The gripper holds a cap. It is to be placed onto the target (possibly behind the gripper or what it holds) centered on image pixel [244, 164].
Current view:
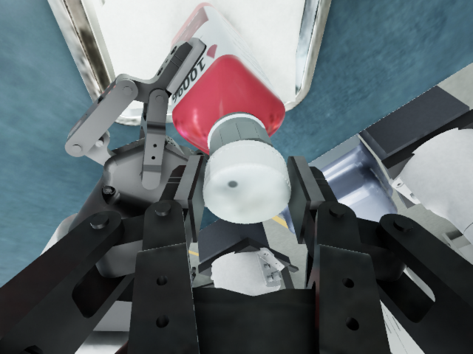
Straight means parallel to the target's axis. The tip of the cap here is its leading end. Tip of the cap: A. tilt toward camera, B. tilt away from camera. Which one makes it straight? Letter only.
A

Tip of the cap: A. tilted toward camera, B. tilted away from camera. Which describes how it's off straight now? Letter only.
B

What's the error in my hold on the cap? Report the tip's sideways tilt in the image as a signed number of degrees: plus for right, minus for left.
8.9°
